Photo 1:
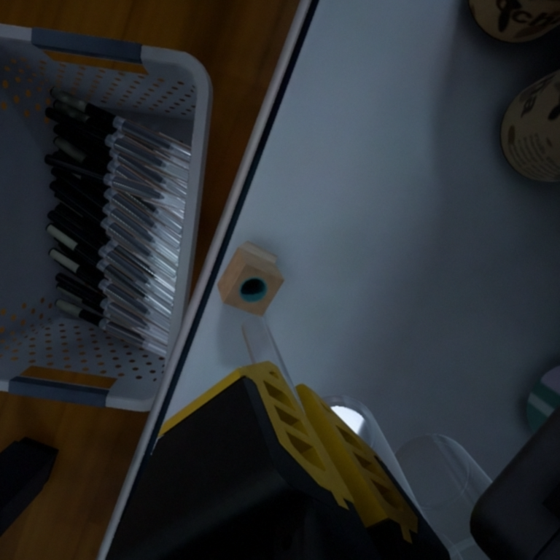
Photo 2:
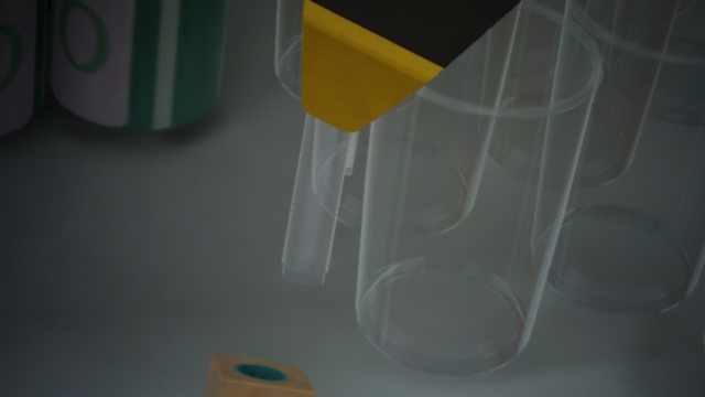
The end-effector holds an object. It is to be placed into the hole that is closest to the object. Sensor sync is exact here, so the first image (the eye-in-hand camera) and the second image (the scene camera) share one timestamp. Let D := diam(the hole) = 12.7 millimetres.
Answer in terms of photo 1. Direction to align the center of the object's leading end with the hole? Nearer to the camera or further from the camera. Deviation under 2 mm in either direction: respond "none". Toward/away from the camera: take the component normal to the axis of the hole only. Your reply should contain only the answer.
none
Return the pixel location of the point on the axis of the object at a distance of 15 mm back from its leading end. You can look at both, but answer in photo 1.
(260,342)
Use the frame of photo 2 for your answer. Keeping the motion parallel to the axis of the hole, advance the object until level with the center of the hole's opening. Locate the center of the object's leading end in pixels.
(282,379)
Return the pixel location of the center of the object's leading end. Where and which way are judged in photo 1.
(253,324)
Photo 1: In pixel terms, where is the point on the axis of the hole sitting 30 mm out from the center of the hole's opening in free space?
(267,322)
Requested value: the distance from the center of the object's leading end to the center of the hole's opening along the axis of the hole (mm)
27
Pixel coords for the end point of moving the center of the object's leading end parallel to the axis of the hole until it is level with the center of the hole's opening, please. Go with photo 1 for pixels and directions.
(242,295)
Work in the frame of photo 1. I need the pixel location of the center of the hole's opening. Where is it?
(253,289)
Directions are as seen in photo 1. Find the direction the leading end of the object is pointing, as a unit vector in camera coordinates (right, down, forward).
[-0.23, -0.40, 0.89]
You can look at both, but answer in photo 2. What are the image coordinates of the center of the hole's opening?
(261,372)
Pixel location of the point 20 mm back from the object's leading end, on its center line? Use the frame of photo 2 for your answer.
(315,202)
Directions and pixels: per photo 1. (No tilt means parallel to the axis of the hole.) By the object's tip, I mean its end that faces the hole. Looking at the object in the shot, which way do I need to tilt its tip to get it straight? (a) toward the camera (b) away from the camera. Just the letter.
a
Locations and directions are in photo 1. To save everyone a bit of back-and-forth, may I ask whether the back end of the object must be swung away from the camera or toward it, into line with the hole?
Away
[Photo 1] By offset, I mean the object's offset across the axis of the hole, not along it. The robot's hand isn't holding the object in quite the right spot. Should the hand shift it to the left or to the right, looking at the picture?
It should shift it to the right.
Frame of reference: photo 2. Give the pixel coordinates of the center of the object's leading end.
(302,278)
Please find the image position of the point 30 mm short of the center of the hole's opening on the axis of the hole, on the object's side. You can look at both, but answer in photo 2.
(283,259)
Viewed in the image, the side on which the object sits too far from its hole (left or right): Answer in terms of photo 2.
Right
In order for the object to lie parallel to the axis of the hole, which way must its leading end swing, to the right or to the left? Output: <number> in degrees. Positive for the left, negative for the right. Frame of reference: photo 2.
2
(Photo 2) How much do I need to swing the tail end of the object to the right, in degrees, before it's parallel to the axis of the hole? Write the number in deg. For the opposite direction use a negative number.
2
